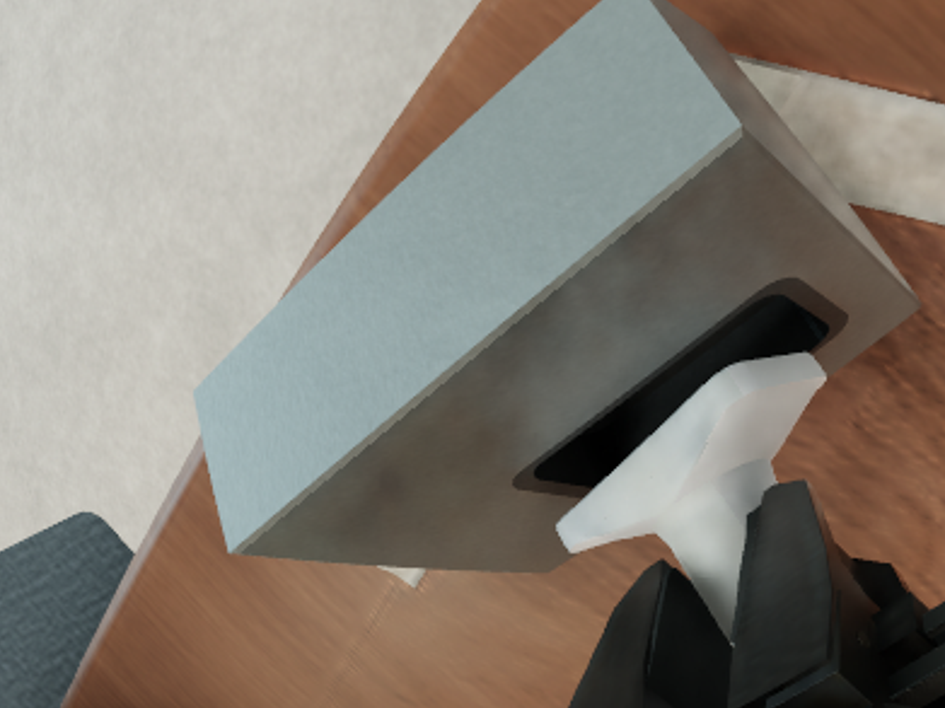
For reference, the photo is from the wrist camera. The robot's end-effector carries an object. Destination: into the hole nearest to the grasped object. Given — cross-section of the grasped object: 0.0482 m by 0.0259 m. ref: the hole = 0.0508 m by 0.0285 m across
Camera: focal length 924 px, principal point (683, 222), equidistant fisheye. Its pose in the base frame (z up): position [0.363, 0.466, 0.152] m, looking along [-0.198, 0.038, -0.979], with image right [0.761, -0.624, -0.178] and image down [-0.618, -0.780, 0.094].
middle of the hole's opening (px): (684, 403)
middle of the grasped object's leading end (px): (679, 443)
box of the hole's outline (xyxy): [521, 287, 837, 491]
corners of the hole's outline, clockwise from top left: (521, 476), (772, 287), (837, 330), (616, 491)
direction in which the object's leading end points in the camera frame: [-0.51, -0.74, 0.44]
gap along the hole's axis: 6 mm
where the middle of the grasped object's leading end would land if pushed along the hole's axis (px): (664, 415)
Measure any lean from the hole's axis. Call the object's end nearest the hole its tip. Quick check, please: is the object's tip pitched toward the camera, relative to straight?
Yes
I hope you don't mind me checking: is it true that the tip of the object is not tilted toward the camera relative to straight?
No
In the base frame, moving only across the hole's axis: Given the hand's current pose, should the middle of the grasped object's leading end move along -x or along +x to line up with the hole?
+x
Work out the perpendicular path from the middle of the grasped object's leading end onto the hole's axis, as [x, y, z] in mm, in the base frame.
[3.9, -0.5, -0.8]
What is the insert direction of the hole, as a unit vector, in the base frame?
[0.00, 0.86, -0.51]
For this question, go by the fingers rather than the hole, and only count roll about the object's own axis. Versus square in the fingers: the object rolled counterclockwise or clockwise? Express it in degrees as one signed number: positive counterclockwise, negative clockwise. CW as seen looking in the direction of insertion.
+12.3
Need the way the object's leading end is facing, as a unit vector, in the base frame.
[-0.02, 0.91, -0.41]
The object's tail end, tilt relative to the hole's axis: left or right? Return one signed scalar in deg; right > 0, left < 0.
+3.4
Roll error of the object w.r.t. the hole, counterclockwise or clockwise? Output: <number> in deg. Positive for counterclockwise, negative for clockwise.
+17.1
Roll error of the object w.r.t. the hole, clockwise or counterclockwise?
counterclockwise
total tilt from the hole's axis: 6.8 degrees
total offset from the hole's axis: 4 mm
